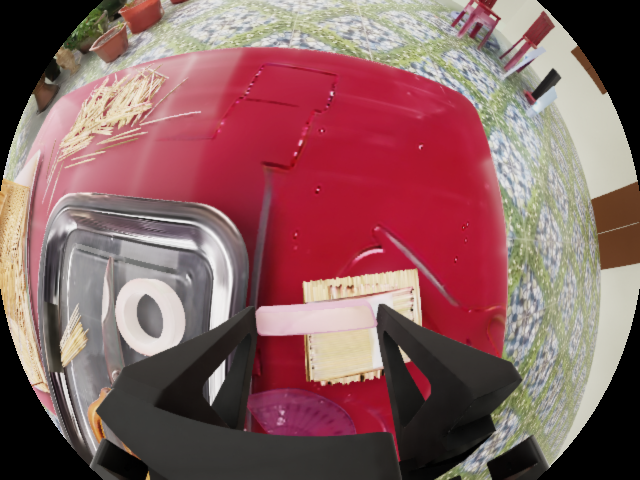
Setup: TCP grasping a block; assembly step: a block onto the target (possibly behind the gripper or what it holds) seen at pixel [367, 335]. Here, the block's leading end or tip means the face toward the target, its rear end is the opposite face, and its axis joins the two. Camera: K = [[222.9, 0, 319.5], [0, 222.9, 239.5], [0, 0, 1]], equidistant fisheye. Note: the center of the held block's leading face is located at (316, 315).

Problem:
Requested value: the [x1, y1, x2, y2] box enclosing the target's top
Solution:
[304, 285, 416, 382]
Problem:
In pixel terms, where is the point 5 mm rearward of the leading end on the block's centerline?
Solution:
(315, 318)
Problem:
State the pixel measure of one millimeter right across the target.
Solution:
1.5
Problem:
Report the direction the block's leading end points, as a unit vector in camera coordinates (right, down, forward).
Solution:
[0.01, 0.01, 1.00]
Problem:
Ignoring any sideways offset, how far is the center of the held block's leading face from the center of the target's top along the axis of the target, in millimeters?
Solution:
8 mm
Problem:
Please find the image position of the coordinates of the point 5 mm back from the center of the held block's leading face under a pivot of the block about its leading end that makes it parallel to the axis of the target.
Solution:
(317, 317)
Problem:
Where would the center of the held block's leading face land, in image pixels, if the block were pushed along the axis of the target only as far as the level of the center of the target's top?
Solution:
(314, 313)
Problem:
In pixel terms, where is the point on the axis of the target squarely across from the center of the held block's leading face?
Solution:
(371, 338)
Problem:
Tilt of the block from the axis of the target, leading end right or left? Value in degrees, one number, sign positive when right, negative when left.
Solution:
9
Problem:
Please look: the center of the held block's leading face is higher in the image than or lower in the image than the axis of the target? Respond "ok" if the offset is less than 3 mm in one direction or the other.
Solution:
Higher
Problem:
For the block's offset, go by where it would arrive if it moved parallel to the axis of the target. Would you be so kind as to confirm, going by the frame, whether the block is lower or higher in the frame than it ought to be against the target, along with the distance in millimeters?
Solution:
Higher, 15 mm
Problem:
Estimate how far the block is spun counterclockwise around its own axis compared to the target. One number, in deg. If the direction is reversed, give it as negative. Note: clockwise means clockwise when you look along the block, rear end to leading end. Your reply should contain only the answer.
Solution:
1
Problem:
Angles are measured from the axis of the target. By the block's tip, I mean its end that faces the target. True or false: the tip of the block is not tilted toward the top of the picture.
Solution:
False
